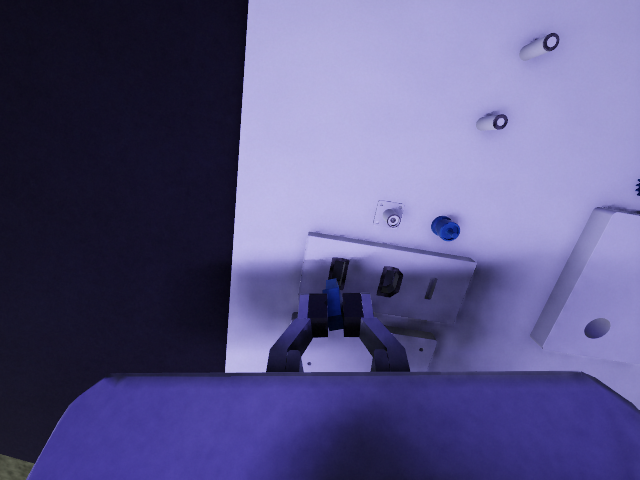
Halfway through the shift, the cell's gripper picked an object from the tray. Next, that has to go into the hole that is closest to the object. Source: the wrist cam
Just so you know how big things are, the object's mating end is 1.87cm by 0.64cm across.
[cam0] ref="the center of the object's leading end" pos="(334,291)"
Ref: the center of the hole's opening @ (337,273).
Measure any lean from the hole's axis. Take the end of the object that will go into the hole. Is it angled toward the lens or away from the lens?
Toward the lens
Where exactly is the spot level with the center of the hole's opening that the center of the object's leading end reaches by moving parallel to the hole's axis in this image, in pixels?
(333,274)
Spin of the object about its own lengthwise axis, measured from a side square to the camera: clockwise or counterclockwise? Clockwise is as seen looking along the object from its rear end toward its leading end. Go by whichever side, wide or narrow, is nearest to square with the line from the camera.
counterclockwise
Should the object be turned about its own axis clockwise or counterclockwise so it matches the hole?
clockwise
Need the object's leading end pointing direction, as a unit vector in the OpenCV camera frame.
[0.04, -0.45, 0.89]
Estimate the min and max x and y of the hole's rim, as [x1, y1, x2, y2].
[330, 260, 345, 287]
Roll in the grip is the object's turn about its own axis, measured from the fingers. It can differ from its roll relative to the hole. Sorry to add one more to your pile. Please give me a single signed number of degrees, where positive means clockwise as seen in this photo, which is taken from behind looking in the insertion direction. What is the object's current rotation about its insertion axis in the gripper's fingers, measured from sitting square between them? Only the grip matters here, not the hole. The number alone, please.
-13
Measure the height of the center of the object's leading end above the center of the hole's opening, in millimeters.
24
